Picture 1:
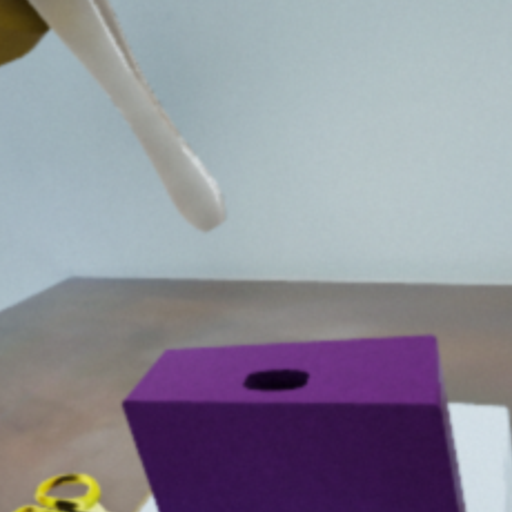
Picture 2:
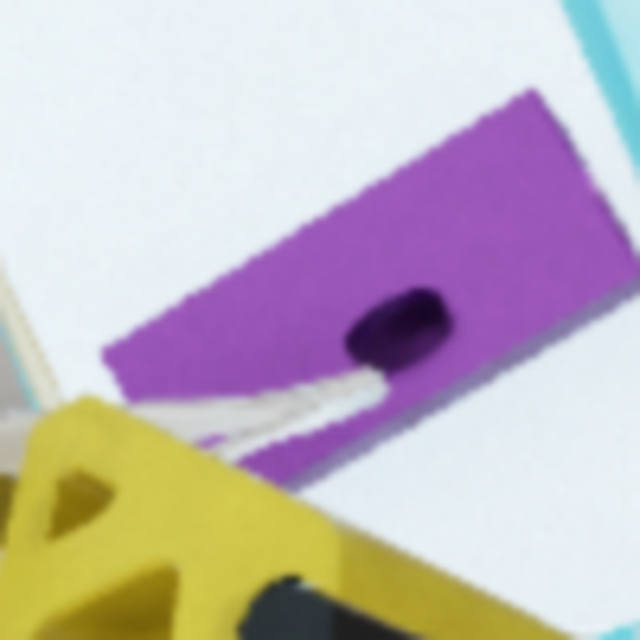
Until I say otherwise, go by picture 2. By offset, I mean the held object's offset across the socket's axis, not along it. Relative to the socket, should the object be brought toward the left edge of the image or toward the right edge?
It should be brought toward the left edge.

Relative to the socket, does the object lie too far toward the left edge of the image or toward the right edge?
It lies too far toward the right edge.

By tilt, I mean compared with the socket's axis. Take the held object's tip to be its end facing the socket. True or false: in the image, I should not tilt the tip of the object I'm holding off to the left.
False

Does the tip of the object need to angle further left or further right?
Further left

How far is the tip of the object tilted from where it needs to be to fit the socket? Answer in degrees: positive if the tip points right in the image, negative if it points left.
+18.3°

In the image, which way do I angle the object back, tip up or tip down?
Tip down

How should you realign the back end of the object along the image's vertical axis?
Tilt it up

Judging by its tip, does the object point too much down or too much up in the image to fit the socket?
up

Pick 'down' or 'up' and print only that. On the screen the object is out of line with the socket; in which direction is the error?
down

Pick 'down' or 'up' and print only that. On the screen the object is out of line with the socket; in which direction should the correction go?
up
